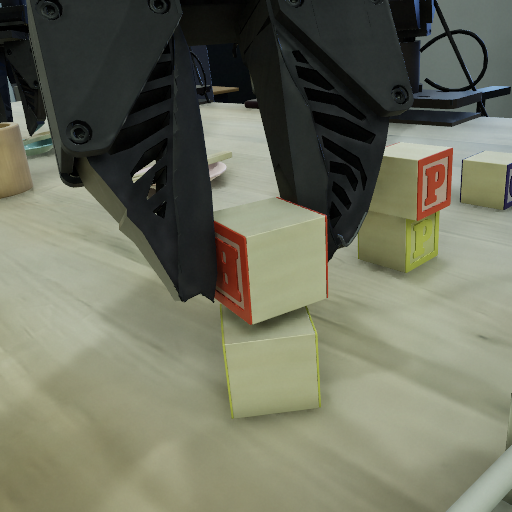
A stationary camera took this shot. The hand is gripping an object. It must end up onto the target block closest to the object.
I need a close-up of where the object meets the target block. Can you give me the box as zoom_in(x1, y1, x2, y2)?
zoom_in(130, 160, 350, 380)
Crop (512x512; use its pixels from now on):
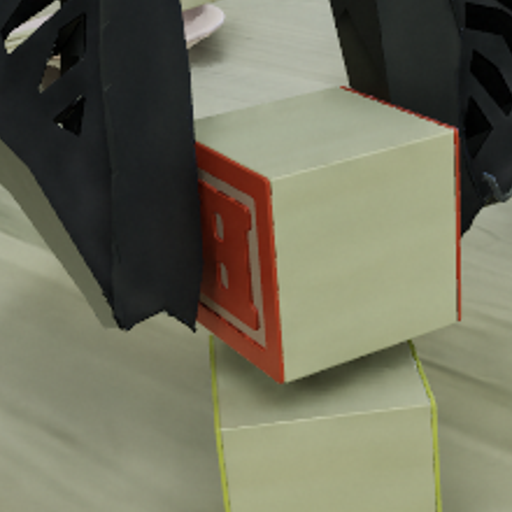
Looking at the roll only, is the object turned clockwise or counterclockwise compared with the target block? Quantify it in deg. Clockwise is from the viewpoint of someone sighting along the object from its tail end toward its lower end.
counterclockwise, 26 degrees
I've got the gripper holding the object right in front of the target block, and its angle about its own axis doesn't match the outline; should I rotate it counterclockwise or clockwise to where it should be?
Rotate it 26° clockwise.
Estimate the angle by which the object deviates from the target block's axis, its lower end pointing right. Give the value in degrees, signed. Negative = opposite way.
-1
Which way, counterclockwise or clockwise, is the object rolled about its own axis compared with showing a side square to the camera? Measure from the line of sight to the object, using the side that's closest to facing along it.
counterclockwise
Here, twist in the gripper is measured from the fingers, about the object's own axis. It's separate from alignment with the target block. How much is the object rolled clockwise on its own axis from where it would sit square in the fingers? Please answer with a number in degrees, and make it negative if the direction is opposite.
-8
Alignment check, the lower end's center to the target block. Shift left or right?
left
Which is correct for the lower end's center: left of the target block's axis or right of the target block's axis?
right
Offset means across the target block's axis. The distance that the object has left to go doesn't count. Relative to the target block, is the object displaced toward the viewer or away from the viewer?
Away from the viewer
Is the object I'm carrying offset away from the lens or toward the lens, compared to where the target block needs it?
It's offset away from the lens.
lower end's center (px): (318, 316)
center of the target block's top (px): (314, 365)
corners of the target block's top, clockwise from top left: (207, 332), (401, 309), (437, 403), (214, 430)
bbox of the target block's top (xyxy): [207, 309, 437, 430]
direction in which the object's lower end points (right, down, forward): [0.06, 0.93, 0.37]
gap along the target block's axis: 6.0 mm
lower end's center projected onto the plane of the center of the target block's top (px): (321, 352)
